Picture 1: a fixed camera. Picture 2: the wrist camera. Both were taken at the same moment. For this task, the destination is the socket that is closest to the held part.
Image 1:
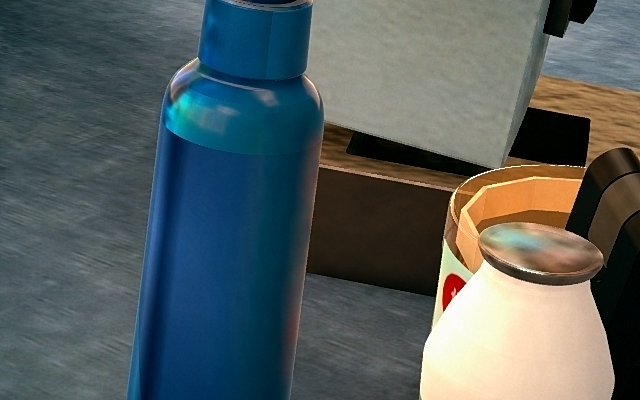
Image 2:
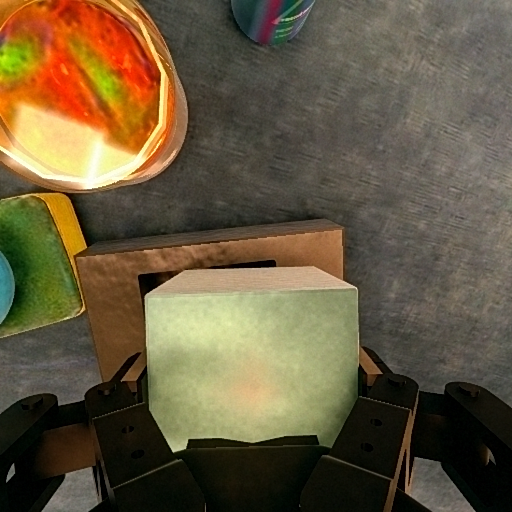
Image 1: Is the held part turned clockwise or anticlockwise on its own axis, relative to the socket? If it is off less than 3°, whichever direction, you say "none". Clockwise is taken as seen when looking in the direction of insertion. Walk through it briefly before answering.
Across its leading end, its midline runs from [319, 62] to [523, 119]
Matched to the socket, that would run from [317, 66] to [525, 115]
So it's rolled about 4° clockwise
Answer: Clockwise

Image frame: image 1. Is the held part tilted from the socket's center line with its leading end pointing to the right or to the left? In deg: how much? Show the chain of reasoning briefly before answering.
Leading end at [420, 90]
30 mm back along its center line: [437, 12]
If it were straight, that would be at [434, 5]
The difference has a component of 4.3 px to the right
At about 3.07 px/mm, that's 4.3 / 3.07 = 1.4 mm
Its back end leans asin(1.4 / 30) = 3° that way, so its leading end points to the left
Answer: 3° left

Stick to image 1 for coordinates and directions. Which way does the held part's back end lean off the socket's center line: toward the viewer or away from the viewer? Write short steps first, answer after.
Leading end at [420, 90]
30 mm back along its center line: [437, 12]
If it were straight, that would be at [434, 5]
The difference has a component of 5.3 px toward the viewer
At about 0.88 px/mm, that's 5.3 / 0.88 = 6.0 mm
Its back end leans asin(6.0 / 30) = 12° that way, so its leading end points away from the viewer
Answer: Toward
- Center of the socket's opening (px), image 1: [473, 135]
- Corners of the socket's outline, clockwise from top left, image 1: [378, 79], [591, 118], [581, 197], [344, 153]
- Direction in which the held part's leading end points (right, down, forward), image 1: [-0.15, 0.81, 0.56]
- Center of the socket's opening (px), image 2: [215, 331]
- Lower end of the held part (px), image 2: [250, 333]
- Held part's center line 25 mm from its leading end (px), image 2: [251, 349]
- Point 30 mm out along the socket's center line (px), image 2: [213, 359]
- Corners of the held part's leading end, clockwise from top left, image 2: [182, 269], [315, 266], [317, 396], [187, 400]
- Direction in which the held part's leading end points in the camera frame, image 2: [-0.02, -0.05, 1.00]
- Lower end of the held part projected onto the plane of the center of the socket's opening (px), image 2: [249, 323]
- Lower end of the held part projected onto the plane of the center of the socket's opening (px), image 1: [415, 126]
